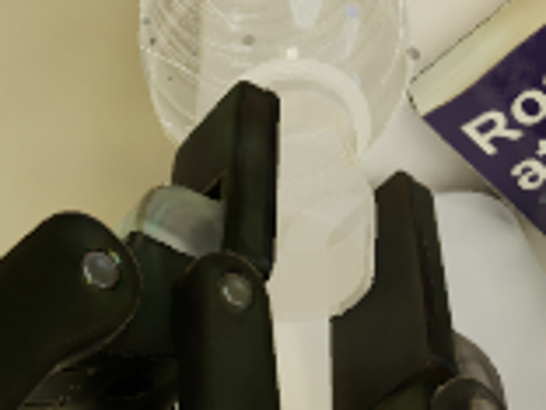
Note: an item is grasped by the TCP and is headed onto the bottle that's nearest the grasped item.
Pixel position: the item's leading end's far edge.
(300, 259)
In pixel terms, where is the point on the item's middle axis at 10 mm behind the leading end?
(285, 252)
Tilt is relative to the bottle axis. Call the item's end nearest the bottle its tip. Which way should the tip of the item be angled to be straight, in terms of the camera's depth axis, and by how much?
Away from the camera, 11°
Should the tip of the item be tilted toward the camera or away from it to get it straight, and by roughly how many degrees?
Away from the camera, 11°
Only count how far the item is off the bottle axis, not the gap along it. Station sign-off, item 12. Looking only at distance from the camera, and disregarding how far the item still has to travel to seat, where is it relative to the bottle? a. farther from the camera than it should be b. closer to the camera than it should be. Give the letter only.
b
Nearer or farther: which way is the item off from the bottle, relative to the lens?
Nearer
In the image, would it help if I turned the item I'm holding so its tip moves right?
No
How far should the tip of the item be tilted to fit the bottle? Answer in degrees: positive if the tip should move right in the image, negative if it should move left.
-10°
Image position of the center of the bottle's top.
(297, 170)
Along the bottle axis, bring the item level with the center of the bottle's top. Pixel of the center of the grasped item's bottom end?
(281, 147)
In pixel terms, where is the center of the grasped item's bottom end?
(289, 203)
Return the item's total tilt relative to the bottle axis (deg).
15
